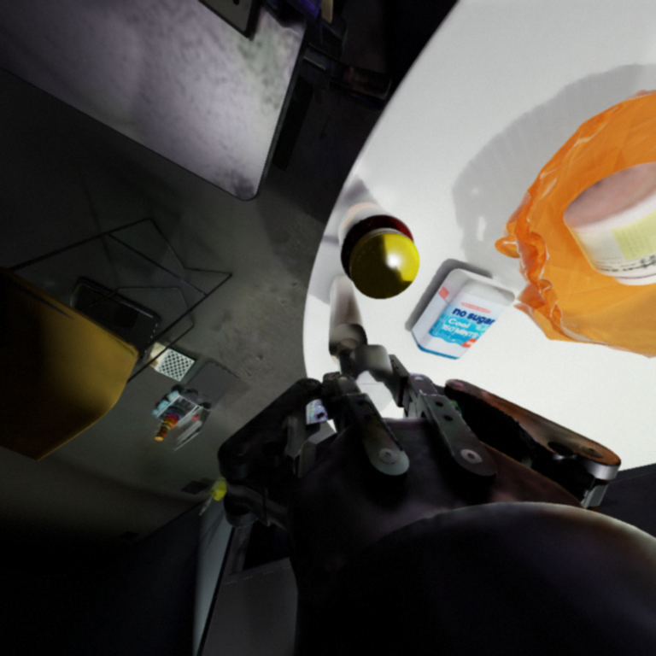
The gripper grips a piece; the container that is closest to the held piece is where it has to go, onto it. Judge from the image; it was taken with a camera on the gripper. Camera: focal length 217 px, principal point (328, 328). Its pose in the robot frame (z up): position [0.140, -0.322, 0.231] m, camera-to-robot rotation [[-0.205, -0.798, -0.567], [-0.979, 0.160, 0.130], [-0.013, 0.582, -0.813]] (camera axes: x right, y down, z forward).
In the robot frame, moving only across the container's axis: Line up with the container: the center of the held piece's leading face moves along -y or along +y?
+y
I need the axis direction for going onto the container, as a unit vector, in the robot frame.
[0.00, 0.00, -1.00]
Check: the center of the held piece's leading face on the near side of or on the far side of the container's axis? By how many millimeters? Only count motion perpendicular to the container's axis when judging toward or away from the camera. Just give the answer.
Far side, 3.2 mm
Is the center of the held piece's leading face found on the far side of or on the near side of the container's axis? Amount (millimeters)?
Far side, 3.2 mm
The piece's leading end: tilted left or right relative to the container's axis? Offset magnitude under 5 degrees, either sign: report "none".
none
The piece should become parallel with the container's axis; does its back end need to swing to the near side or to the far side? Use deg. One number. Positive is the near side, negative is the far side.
2
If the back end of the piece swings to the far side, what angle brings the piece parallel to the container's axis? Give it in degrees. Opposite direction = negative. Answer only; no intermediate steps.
-2
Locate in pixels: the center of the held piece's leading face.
(367, 367)
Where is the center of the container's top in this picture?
(349, 357)
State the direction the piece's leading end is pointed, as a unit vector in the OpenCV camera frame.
[-0.01, -0.60, 0.80]
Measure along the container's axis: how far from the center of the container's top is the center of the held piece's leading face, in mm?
9.8 mm
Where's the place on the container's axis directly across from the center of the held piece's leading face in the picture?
(350, 366)
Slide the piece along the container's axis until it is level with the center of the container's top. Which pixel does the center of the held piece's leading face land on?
(365, 358)
